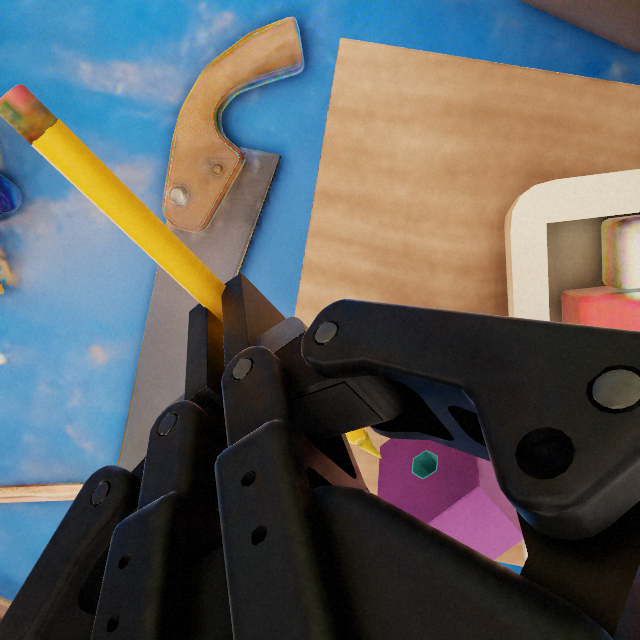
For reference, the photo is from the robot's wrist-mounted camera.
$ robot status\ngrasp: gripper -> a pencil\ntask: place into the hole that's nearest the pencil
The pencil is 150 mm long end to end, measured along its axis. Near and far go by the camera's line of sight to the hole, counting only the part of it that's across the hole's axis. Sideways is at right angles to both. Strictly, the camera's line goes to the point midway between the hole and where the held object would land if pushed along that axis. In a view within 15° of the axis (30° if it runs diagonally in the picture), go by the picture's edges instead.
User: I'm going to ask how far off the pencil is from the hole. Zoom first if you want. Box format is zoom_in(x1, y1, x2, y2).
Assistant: zoom_in(340, 420, 470, 550)
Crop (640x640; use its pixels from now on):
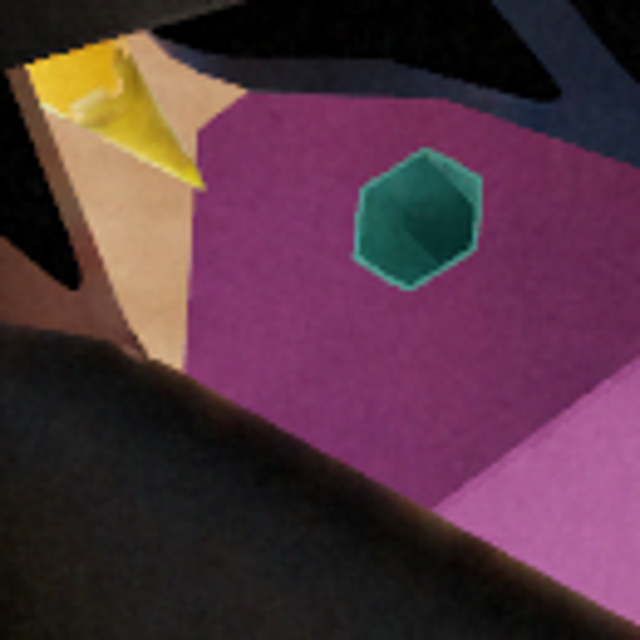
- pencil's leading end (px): (202, 186)
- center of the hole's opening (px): (417, 218)
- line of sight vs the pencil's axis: 42.4°
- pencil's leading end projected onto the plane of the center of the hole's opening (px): (304, 281)

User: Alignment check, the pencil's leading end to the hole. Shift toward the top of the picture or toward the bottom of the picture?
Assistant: up

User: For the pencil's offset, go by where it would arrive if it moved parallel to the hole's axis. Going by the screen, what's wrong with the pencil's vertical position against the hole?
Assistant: It's low

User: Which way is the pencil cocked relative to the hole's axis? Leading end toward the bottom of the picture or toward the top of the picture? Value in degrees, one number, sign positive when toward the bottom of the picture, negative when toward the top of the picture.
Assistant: 0.7

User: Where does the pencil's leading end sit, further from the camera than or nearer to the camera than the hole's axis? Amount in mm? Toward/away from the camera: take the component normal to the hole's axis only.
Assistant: 3.6 mm further

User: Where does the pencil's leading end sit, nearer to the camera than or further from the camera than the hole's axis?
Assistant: further
